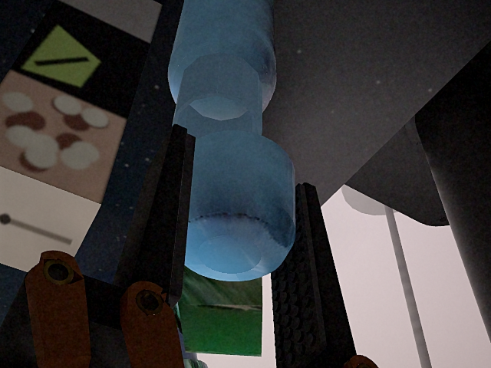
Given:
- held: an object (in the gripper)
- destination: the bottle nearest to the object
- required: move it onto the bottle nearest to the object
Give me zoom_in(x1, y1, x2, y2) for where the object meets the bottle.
zoom_in(130, 30, 410, 310)
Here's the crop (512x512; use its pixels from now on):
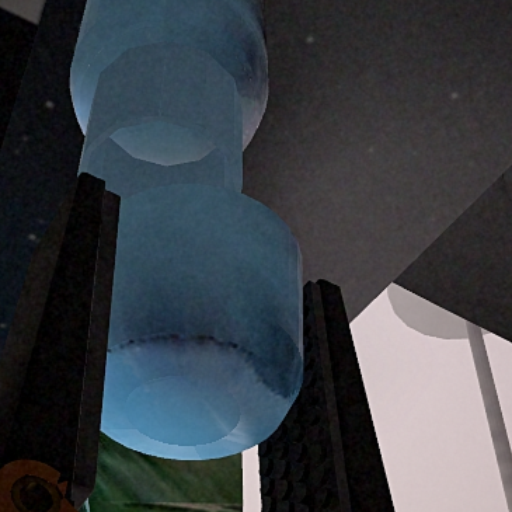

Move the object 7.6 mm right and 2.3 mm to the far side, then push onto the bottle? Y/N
No. That move goes the wrong way. Tilt the object's back end 5.2 degrees to the near side, pivoting on its leading end. Shift the object 7.6 mm left and 2.3 mm to the far side. Then push it straight on.

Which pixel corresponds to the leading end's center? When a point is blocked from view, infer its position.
(194, 266)

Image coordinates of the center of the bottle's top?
(159, 186)

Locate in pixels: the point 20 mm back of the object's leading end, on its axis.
(187, 351)

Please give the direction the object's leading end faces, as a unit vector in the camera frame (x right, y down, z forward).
[0.04, -0.72, 0.69]

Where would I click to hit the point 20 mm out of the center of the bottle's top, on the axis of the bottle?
(153, 249)

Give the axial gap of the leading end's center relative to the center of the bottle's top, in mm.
26.5

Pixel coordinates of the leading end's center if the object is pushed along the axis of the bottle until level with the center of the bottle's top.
(198, 180)

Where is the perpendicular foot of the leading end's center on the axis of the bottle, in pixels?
(150, 272)
